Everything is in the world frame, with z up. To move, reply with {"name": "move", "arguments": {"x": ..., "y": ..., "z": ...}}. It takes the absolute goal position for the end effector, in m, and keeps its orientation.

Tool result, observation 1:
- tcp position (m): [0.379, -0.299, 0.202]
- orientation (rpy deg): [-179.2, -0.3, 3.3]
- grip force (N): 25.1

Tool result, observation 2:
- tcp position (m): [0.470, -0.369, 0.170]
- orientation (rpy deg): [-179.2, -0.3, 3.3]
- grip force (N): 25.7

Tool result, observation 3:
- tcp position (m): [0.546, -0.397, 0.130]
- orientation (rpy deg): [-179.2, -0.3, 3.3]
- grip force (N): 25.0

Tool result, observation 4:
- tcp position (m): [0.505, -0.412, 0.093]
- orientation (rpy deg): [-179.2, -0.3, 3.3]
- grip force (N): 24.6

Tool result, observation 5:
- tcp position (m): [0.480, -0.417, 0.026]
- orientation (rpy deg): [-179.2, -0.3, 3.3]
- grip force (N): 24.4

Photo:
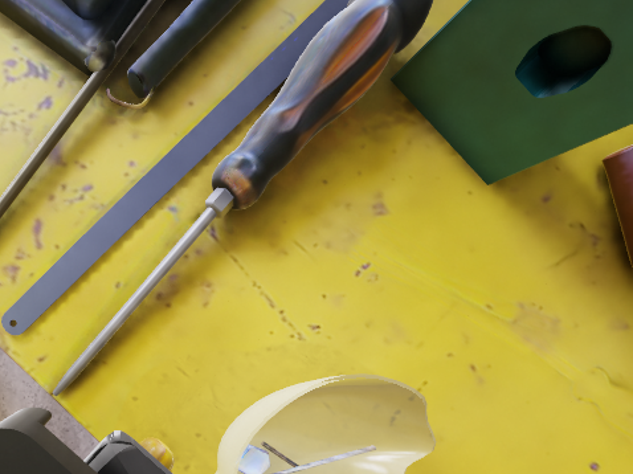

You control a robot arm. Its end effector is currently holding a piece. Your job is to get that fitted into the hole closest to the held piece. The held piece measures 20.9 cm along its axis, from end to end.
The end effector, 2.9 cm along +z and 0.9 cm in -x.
{"name": "move", "arguments": {"x": 0.471, "y": -0.417, "z": 0.055}}
